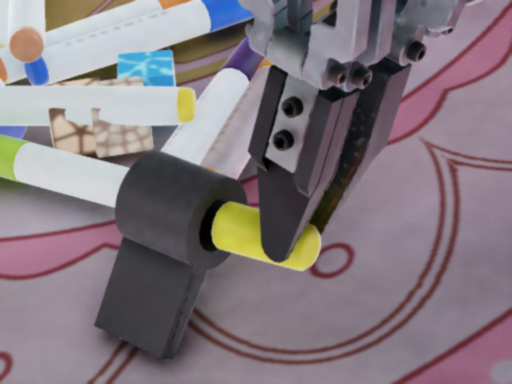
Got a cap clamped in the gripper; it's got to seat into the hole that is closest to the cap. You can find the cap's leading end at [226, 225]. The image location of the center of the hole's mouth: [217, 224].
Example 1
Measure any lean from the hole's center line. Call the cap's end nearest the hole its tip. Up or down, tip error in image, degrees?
Down 5°
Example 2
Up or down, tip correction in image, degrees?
Up 5°
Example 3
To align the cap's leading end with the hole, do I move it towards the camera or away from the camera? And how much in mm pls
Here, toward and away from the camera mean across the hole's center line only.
4.4 mm away
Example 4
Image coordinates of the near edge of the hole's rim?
[202, 218]
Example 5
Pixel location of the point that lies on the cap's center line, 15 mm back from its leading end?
[269, 237]
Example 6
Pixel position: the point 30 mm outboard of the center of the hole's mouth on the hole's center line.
[300, 258]
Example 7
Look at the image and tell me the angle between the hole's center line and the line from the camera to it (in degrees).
56
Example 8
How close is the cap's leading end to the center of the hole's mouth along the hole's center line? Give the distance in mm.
5.9 mm
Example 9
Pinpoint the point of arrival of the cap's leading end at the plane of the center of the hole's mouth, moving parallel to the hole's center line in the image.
[210, 219]
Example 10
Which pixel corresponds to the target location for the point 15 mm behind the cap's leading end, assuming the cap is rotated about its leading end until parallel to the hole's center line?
[267, 242]
